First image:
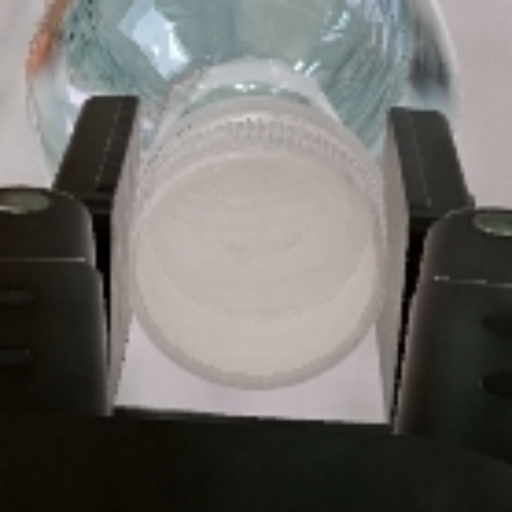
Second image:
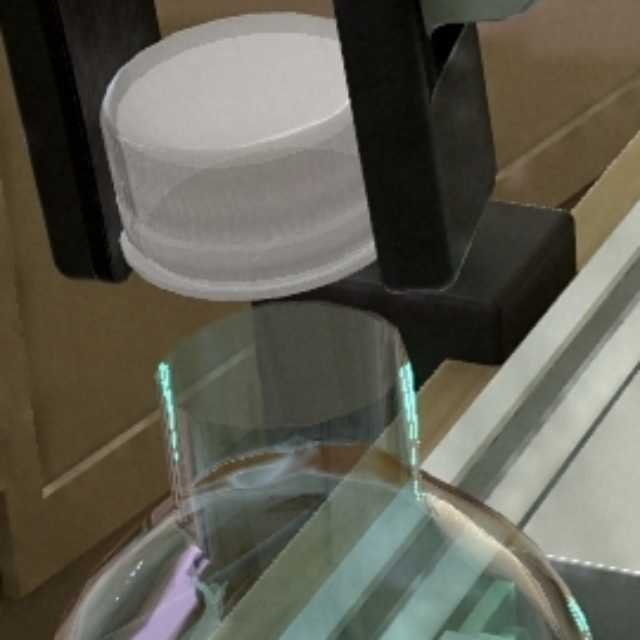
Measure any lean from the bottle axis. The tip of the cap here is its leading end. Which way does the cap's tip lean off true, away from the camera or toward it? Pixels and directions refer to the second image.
Away
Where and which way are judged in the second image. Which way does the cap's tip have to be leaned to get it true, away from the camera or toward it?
Toward
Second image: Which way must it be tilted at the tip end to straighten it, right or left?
left
